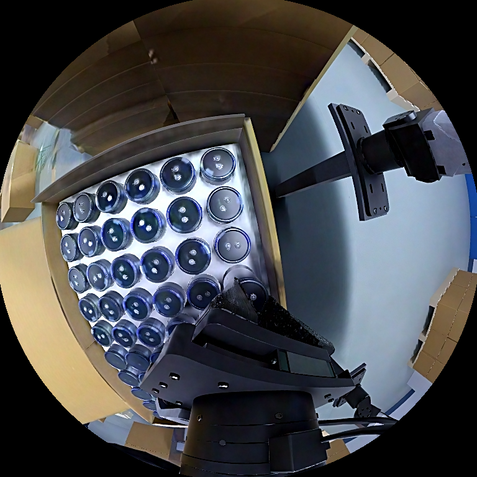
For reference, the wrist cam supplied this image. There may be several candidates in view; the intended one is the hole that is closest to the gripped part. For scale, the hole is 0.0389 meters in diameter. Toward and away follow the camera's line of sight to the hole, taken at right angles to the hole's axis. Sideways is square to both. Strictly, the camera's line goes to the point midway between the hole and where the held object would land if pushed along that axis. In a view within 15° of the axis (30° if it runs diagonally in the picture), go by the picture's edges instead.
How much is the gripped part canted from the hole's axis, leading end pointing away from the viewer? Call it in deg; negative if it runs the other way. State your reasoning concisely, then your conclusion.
If it were straight, the gripped part would be seen about 23° from end-on
It's seen about 19° from end-on
Its tail end leans 23 - 19 = 4° toward the viewer, so its leading end points away from the viewer
=> 4
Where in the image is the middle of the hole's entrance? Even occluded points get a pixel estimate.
(239,280)
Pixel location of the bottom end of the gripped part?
(239,283)
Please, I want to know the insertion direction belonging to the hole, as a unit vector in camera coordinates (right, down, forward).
[-0.16, -0.09, 0.98]
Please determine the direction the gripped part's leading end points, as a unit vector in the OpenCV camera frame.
[-0.14, -0.03, 0.99]
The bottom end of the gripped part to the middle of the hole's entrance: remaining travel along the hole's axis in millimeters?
Hard to tell at this size: about 3 to 25 mm. A closer look would settle it.
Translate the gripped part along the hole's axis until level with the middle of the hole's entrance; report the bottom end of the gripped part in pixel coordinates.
(238,280)
